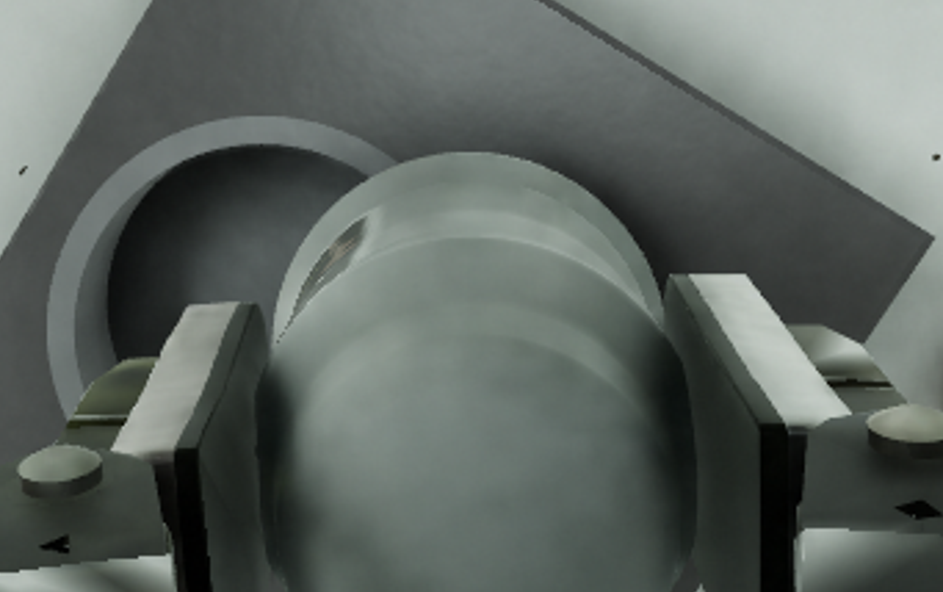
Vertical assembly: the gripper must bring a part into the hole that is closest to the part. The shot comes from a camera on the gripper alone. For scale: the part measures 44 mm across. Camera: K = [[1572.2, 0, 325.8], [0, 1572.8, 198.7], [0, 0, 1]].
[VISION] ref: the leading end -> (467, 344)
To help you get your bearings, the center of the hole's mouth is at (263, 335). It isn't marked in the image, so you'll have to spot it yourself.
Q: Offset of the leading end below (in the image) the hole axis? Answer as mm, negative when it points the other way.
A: 0

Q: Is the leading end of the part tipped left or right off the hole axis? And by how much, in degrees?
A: 1° right

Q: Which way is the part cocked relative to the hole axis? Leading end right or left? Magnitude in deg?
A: 1° right
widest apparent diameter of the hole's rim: 383 px
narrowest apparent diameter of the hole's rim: 372 px
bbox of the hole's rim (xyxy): [74, 144, 454, 521]
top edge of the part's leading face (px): (469, 151)
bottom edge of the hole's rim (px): (263, 521)
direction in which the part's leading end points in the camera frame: [0.08, -0.11, 0.99]

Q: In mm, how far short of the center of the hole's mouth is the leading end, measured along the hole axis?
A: Unclear when looking along the axis: about 2 to 21 mm. A side view would help.
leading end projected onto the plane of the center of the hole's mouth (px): (466, 333)
